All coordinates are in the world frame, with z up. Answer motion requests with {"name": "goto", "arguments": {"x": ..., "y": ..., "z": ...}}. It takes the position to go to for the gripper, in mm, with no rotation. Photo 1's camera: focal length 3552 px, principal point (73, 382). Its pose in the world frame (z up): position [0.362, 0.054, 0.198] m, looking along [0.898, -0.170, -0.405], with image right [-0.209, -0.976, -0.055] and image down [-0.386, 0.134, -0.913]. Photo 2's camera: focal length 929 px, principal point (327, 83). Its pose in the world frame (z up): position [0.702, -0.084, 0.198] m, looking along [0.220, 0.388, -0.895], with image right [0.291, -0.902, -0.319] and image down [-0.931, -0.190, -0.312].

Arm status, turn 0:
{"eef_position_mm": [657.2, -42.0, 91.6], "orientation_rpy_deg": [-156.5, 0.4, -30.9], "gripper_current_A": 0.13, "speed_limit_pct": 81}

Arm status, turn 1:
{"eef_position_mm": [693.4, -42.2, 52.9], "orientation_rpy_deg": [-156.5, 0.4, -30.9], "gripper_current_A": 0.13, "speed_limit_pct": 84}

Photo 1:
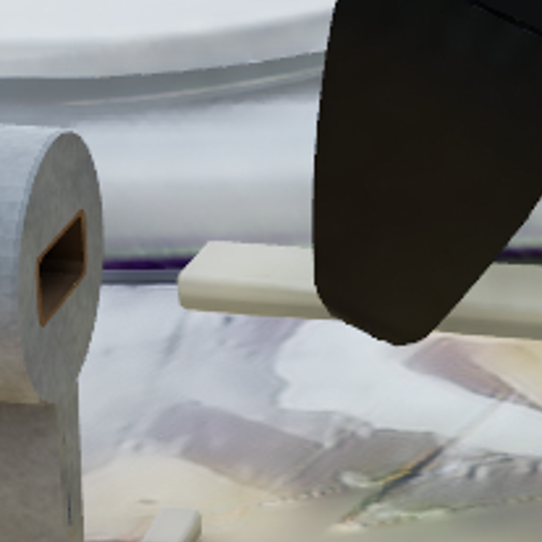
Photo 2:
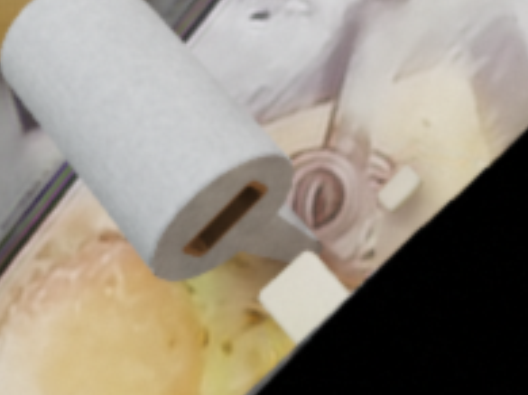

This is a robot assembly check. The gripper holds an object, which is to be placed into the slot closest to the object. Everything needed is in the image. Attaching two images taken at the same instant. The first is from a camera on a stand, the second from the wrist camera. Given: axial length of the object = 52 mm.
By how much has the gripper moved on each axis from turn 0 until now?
[36.2, -0.2, -38.7]
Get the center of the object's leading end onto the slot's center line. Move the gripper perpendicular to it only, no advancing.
{"name": "goto", "arguments": {"x": 692.0, "y": -41.4, "z": 53.3}}
